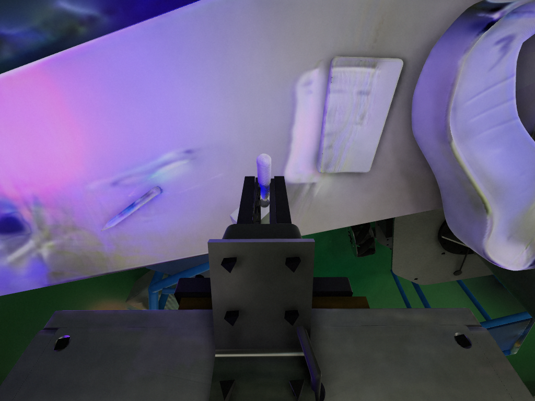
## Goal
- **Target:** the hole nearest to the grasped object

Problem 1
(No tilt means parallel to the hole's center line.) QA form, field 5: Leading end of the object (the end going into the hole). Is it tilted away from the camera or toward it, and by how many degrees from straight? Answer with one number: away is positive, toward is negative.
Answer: 3°

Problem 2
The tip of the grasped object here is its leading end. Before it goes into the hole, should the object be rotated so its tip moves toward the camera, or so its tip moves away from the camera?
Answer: It should be rotated so its tip moves toward the camera.

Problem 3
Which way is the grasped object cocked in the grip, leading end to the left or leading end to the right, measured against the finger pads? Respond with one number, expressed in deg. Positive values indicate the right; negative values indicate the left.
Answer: 0

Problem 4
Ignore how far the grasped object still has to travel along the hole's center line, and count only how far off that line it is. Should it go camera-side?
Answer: No.
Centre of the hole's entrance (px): (264, 202)
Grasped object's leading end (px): (264, 199)
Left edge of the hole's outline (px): (259, 202)
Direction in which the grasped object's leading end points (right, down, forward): [0.00, 0.34, 0.94]
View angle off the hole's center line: 22°
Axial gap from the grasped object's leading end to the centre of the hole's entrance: 2.40 cm
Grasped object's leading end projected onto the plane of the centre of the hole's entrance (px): (264, 210)
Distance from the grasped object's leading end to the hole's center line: 0.72 cm
